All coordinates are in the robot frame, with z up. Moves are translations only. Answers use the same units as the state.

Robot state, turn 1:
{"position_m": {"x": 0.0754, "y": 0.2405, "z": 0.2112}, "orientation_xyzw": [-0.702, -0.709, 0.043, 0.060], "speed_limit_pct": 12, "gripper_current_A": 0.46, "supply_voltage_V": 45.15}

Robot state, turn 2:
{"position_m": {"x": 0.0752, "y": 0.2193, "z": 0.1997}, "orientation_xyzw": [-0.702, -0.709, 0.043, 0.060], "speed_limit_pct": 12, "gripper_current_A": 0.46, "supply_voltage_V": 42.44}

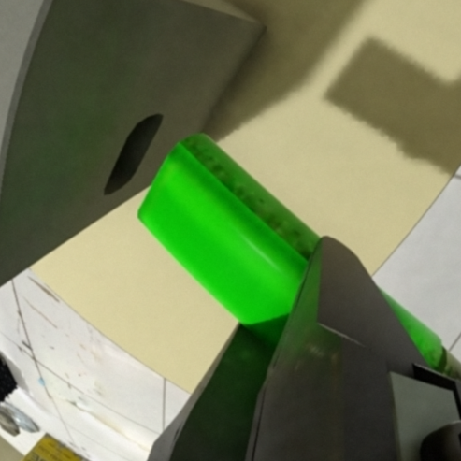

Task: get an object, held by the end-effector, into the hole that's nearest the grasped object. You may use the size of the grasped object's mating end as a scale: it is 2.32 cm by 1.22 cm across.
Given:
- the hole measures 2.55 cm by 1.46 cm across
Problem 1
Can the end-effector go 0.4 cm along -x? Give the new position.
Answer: {"x": 0.0712, "y": 0.2193, "z": 0.1997}

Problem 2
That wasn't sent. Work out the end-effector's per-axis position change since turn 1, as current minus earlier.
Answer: {"x": -0.0002, "y": -0.0212, "z": -0.0115}
